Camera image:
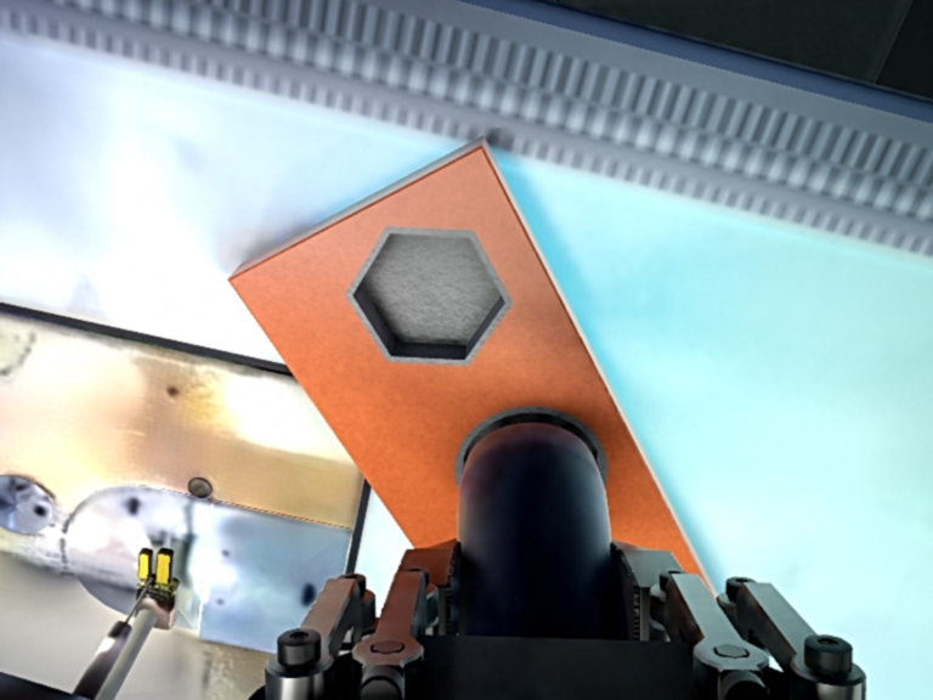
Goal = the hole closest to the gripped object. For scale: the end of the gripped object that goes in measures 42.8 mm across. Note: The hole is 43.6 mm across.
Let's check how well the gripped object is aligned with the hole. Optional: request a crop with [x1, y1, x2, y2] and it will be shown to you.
[330, 240, 760, 670]
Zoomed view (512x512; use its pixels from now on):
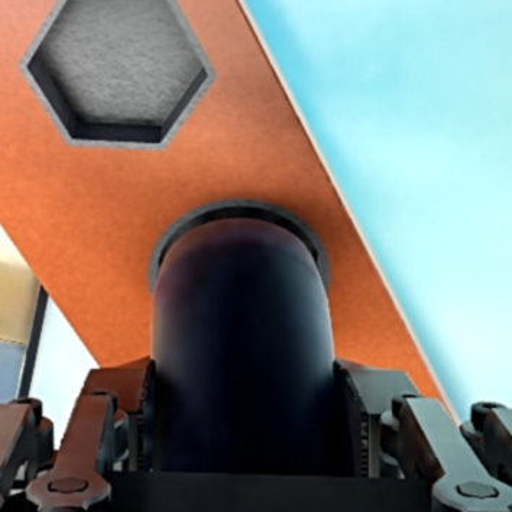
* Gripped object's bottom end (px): (237, 274)
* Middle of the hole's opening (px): (238, 277)
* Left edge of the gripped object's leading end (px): (160, 277)
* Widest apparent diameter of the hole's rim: 165 px
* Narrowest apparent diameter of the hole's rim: 136 px
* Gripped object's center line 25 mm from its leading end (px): (241, 346)
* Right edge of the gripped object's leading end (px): (315, 271)
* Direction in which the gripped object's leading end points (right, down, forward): [0.03, -0.57, 0.82]
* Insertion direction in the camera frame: [0.04, -0.44, 0.90]
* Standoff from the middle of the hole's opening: 0.0026 m
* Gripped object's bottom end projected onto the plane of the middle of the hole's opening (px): (237, 268)

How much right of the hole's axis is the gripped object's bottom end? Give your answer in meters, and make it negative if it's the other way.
-0.0002

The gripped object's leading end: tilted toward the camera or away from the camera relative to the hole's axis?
Toward

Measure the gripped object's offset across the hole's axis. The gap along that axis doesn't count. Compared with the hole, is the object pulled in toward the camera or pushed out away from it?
Pulled in

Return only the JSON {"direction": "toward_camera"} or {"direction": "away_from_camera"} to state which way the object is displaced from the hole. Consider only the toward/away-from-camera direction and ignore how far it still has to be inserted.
{"direction": "toward_camera"}
